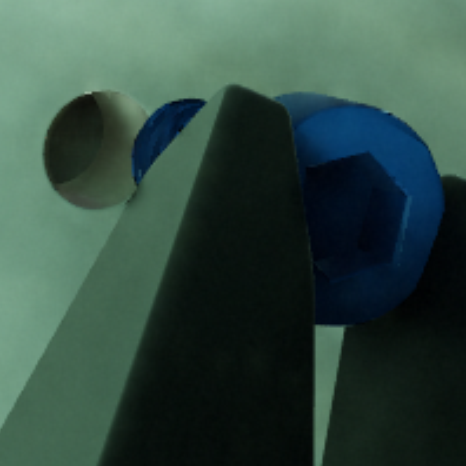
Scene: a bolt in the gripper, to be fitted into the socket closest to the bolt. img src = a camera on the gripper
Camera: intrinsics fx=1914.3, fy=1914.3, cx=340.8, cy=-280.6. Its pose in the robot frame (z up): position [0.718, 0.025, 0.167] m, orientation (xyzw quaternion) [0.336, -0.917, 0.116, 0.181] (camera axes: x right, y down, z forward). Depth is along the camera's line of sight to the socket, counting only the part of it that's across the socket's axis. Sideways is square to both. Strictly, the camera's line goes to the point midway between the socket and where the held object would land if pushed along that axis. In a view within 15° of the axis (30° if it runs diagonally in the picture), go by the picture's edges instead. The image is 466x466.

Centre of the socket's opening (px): (101, 149)
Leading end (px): (182, 155)
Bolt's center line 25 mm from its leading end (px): (326, 207)
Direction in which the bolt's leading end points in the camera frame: [-0.42, 0.08, 0.91]
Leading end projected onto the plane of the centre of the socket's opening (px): (115, 132)
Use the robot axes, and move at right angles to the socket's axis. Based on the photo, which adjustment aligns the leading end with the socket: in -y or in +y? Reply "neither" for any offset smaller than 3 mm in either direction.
neither
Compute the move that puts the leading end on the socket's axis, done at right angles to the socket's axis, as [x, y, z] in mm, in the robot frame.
[0.0, 1.7, 0.0]
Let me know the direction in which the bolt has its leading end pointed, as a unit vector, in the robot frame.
[0.01, 0.00, -1.00]
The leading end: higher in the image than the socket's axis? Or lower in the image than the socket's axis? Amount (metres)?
Higher, 0.0016 m
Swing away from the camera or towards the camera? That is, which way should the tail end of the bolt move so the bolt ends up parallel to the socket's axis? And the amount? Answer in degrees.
Towards, 1°
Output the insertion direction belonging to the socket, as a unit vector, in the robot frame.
[0.00, 0.00, -1.00]
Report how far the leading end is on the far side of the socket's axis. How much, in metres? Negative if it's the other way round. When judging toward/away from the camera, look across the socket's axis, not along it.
0.0006
